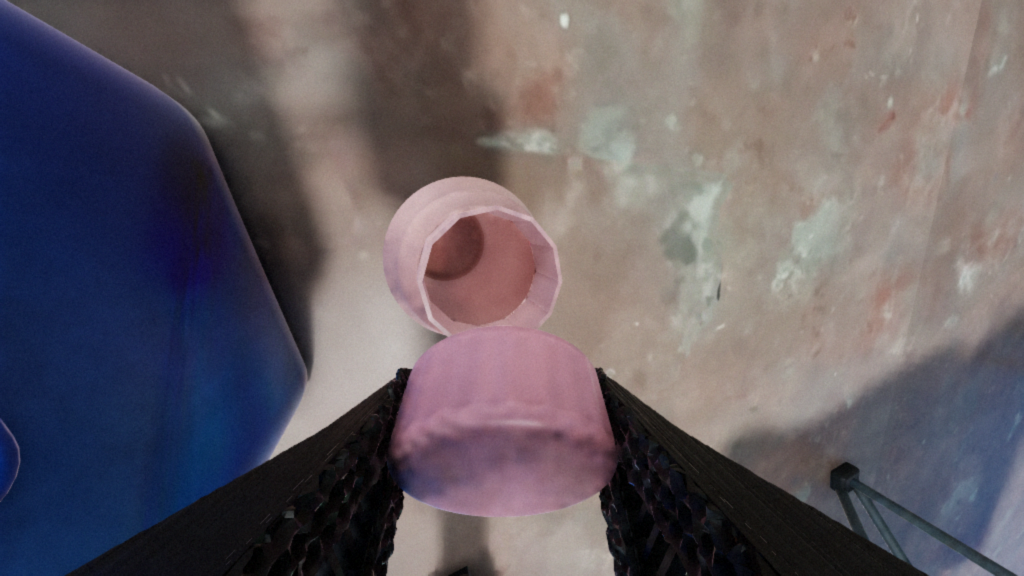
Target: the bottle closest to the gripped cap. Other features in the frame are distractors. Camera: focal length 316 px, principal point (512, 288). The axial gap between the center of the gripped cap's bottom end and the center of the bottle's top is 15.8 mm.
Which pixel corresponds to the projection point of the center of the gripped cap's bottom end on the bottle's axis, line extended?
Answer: (507, 292)
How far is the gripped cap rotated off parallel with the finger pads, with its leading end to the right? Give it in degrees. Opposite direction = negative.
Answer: 0
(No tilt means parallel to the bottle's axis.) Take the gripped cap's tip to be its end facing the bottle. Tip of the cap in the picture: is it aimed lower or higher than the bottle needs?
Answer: higher
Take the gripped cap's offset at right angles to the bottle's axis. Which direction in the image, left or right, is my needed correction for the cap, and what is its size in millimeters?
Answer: Right, 1 mm
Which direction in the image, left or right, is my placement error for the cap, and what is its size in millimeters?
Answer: Left, 1 mm
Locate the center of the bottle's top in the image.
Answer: (494, 281)
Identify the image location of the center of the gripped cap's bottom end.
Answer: (504, 385)
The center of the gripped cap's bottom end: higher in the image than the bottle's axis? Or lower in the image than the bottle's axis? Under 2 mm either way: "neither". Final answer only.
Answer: Lower
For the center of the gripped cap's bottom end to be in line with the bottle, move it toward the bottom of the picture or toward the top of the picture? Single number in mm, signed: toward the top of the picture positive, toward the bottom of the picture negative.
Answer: 28
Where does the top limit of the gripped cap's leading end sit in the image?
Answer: (503, 321)
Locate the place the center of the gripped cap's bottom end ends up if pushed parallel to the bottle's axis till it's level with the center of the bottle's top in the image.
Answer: (492, 362)
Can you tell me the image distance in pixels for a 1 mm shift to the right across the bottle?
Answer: 3.0
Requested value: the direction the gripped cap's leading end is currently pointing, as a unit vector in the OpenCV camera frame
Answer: [-0.01, -0.61, 0.79]
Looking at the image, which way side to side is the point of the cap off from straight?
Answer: Right
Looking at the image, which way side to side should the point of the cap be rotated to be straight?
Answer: Left
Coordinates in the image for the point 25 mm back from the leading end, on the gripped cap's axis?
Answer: (503, 478)
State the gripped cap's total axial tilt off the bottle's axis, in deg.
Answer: 30 deg
